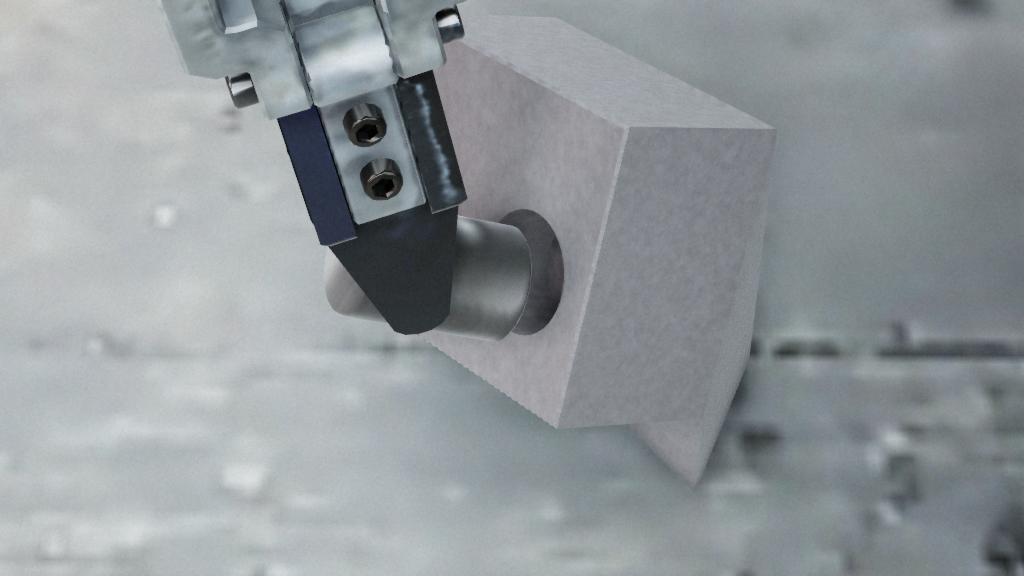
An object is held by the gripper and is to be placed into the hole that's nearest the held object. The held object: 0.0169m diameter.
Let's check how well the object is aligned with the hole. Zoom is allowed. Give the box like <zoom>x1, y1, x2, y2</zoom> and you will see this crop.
<zoom>400, 150, 630, 380</zoom>
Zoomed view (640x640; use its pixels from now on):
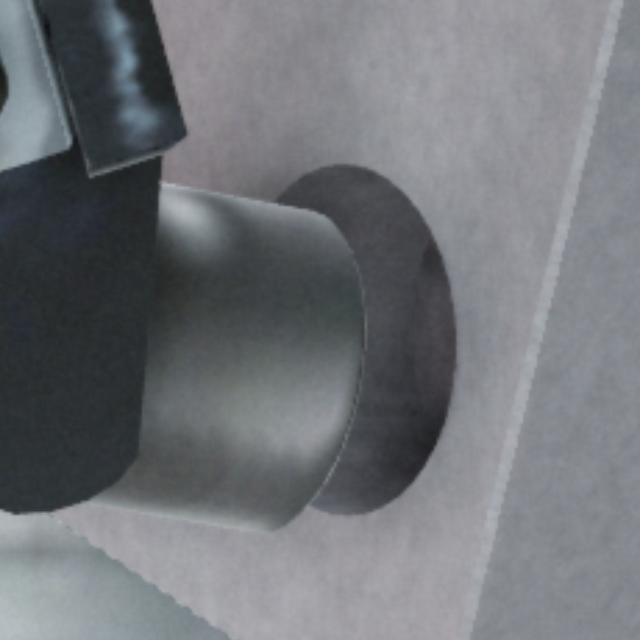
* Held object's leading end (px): (292, 373)
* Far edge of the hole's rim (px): (234, 343)
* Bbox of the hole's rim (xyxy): [234, 164, 456, 515]
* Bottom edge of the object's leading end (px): (270, 535)
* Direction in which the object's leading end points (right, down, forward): [0.88, 0.16, 0.45]
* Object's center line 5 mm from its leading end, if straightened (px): (217, 375)
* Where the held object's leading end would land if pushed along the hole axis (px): (400, 370)
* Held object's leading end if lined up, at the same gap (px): (236, 342)
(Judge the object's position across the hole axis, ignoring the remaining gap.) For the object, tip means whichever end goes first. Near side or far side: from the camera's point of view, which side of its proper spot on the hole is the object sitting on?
Near side
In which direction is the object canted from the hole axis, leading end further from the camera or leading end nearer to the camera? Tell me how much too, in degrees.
12° nearer
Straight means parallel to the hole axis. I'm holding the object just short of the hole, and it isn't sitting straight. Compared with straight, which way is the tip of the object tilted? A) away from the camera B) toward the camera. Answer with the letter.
B
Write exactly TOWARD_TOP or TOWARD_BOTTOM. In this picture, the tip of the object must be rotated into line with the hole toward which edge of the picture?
TOWARD_TOP
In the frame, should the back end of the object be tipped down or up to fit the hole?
down
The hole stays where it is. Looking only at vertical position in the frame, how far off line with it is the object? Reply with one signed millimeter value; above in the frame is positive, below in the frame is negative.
-1.7 mm
